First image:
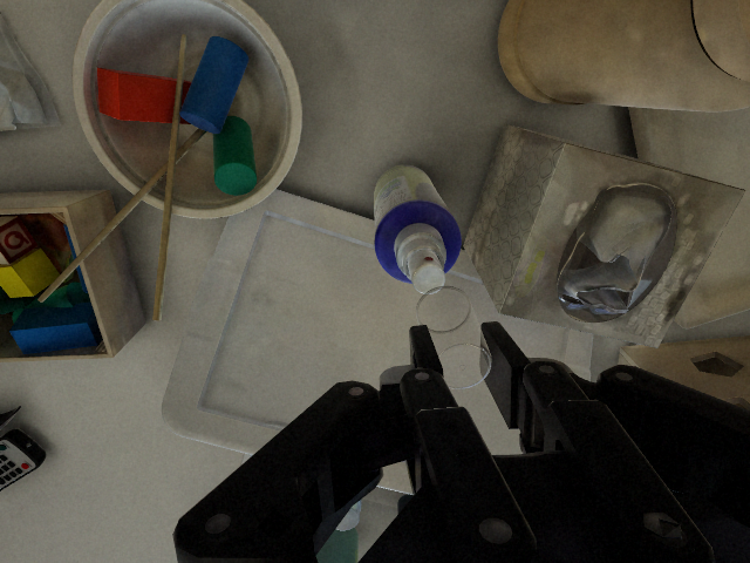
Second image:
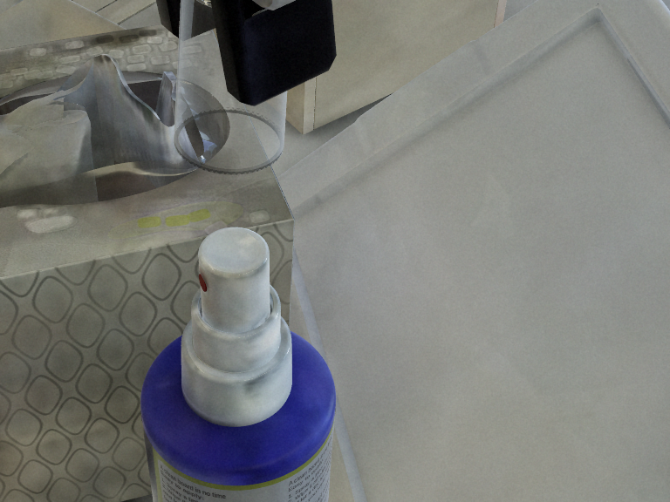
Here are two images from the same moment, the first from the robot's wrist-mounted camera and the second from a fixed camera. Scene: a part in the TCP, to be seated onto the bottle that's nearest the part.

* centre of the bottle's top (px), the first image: [428, 279]
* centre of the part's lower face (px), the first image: [443, 310]
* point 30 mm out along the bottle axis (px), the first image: [437, 307]
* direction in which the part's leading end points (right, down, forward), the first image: [-0.04, -0.48, 0.88]
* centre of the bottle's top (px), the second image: [233, 249]
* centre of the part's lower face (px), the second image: [229, 141]
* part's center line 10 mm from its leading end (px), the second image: [231, 101]
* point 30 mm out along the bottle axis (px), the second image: [230, 149]
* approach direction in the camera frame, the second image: [-0.04, 0.70, 0.72]
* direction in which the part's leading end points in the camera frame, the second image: [-0.10, 0.75, 0.65]
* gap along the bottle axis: 29.6 mm
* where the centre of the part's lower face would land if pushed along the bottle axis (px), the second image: [232, 240]
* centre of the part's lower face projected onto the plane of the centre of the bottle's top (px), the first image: [434, 282]

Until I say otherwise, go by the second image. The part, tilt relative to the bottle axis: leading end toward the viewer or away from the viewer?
toward

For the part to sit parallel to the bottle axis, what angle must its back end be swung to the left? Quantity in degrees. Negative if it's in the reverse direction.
4

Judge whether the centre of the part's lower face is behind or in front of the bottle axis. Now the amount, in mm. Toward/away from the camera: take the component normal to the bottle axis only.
3.0 mm behind

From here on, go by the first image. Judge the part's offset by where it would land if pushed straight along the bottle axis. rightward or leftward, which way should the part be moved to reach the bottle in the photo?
leftward

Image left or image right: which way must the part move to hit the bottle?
Image left
